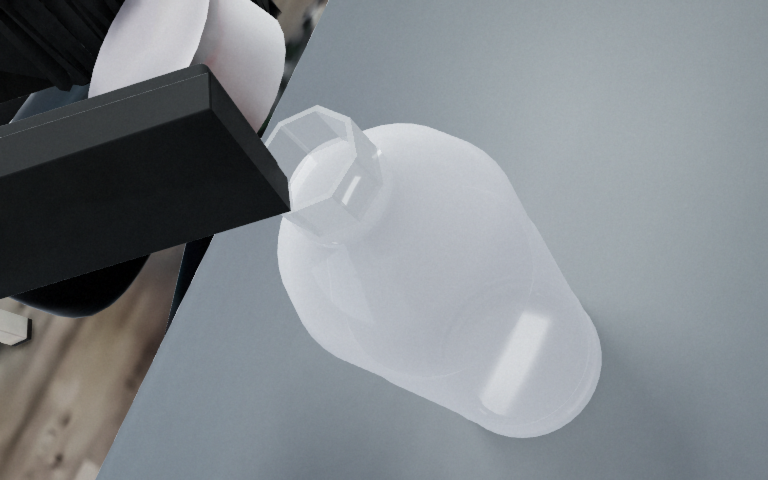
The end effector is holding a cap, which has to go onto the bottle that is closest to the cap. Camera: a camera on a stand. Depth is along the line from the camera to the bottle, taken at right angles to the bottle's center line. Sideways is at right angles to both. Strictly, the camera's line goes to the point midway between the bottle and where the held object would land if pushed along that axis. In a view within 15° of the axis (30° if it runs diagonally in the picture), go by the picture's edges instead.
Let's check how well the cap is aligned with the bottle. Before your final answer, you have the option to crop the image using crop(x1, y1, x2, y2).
crop(30, 0, 420, 390)
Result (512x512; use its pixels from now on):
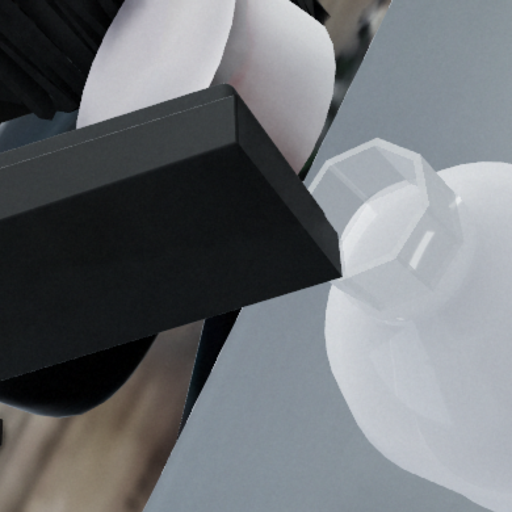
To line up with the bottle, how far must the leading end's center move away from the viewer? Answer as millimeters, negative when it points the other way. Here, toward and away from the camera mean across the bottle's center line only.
1.7
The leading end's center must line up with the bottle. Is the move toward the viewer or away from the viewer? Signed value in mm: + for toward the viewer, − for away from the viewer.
-1.7
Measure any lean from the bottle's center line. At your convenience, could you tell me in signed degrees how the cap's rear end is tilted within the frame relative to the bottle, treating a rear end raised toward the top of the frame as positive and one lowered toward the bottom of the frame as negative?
-13°
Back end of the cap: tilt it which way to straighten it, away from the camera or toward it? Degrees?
Toward the camera, 8°
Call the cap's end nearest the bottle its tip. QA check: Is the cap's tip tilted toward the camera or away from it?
The tip is tilted 8° toward the camera.
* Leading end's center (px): (256, 119)
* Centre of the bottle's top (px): (359, 207)
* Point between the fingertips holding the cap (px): (276, 53)
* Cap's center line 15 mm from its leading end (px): (160, 67)
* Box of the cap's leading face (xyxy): [188, 14, 335, 227]
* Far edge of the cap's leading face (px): (218, 79)
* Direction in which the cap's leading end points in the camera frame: [0.64, 0.28, 0.72]
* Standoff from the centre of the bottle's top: 28.3 mm
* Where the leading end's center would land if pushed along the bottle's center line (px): (362, 215)
